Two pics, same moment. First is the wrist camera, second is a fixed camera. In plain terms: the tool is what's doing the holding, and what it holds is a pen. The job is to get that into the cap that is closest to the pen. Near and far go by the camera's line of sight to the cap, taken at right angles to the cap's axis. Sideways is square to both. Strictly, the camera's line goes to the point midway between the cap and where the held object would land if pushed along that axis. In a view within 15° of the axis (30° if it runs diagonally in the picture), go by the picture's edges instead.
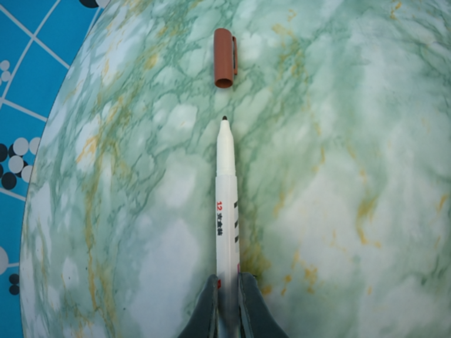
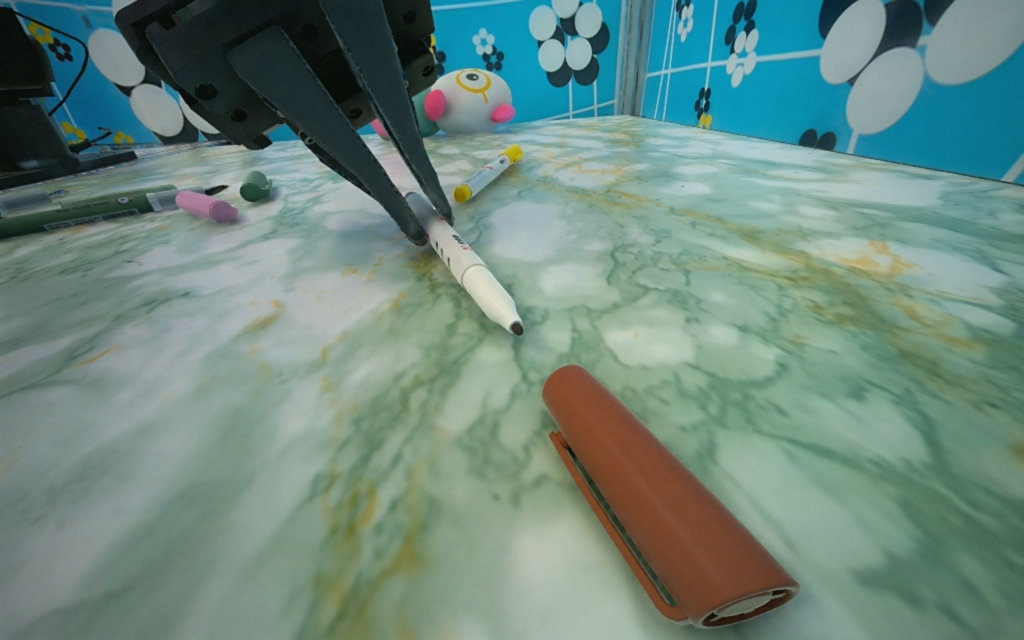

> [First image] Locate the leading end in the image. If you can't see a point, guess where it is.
(224, 115)
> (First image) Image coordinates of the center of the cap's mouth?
(223, 83)
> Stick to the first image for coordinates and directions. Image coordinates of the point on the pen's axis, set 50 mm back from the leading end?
(227, 214)
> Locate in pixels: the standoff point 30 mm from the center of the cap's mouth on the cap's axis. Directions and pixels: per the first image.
(224, 132)
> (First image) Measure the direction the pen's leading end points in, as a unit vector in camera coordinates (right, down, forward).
[-0.02, -0.96, 0.27]
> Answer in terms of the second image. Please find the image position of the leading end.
(521, 333)
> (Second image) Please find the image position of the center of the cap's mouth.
(565, 386)
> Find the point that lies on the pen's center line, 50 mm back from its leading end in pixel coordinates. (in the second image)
(459, 258)
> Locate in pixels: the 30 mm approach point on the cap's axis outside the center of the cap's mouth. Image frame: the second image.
(508, 317)
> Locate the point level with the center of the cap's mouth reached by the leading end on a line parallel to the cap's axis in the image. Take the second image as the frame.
(563, 385)
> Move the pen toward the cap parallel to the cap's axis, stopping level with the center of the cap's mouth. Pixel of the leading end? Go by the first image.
(224, 83)
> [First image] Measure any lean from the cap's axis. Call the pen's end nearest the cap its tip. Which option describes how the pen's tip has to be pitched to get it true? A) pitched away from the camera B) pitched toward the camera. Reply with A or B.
B
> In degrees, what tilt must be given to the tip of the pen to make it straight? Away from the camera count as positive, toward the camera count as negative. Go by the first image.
-2.5°
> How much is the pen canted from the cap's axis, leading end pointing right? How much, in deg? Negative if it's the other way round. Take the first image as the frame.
-0.3
